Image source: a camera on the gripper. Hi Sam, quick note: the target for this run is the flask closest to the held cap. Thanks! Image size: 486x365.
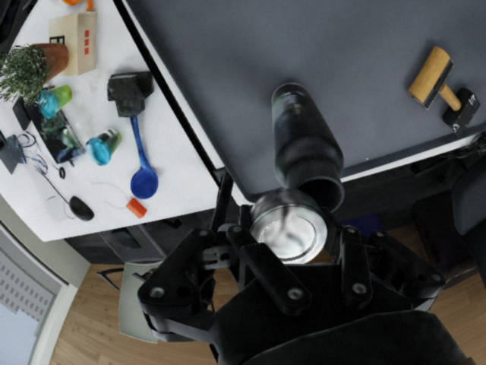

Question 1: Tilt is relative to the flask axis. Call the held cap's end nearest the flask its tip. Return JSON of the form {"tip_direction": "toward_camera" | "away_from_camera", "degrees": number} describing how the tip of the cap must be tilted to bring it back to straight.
{"tip_direction": "toward_camera", "degrees": 15}
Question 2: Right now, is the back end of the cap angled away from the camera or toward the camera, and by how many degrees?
Toward the camera, 15 degrees
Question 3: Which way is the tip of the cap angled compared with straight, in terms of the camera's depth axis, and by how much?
Away from the camera, 15°
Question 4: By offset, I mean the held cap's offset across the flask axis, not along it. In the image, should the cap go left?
No
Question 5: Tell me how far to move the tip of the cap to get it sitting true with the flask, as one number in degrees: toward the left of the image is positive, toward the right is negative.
-8°
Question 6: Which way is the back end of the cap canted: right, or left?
It's canted right.
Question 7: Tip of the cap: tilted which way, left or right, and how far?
8° to the left
